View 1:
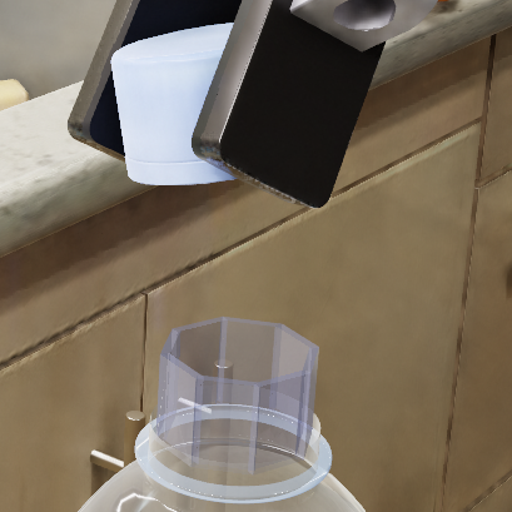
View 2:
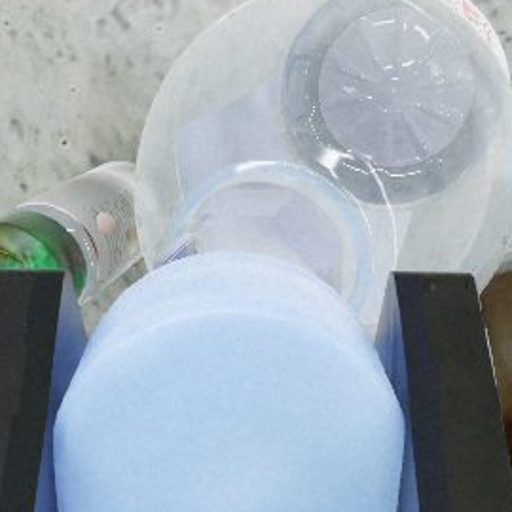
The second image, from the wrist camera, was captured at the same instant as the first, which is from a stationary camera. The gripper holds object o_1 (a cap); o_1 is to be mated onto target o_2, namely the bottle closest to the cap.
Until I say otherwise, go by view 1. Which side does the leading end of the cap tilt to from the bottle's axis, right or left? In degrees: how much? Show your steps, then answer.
Leading end at (228, 160)
10 mm back along its center line: (217, 94)
If it were straight, that would be at (232, 96)
The difference has a component of 14.7 px left
At about 6.79 px/mm, that's 14.7 / 6.79 = 2.2 mm
Its tail end leans asin(2.2 / 10) = 13° that way, so its leading end points right
Answer: right, 13°

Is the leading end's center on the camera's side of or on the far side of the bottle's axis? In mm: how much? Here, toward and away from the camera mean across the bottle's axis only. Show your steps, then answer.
View 1: leading end at (228, 160), bottle at (240, 350)
View 2: leading end at (230, 398), bottle at (239, 301)
Let g be the gap along the axis, d the offset away from view 1's camera, and s the offset to the right in view 1
s ≈ -3.7 mm
In view 1 it looks 28.1 mm out along the axis: 0.9 g + 0.43 d = 28.1
In view 2 it looks 5.1 mm across the axis (right is positive): 1.0 d - 0.03 s = 5.1
Solving: g = 28.8 mm, d = 5.0 mm
Answer: far side, 5.0 mm

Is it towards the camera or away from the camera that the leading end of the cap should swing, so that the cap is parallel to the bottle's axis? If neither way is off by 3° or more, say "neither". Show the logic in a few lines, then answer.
If it were straight, the cap would be seen about 70° from end-on
It's seen about 79° from end-on
Its tail end leans 79 - 70 = 9° away from the camera, so its leading end points towards the camera
Answer: away
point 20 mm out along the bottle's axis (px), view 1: (248, 228)
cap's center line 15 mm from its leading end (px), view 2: (230, 462)
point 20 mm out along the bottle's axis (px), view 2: (195, 360)
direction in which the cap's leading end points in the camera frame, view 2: [-0.02, -0.29, 0.96]
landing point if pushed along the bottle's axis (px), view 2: (285, 304)
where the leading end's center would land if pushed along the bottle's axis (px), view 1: (217, 335)

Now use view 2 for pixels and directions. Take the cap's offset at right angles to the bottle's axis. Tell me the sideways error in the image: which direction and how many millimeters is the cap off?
Right, 6.2 mm

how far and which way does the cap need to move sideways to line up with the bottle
6.2 mm left
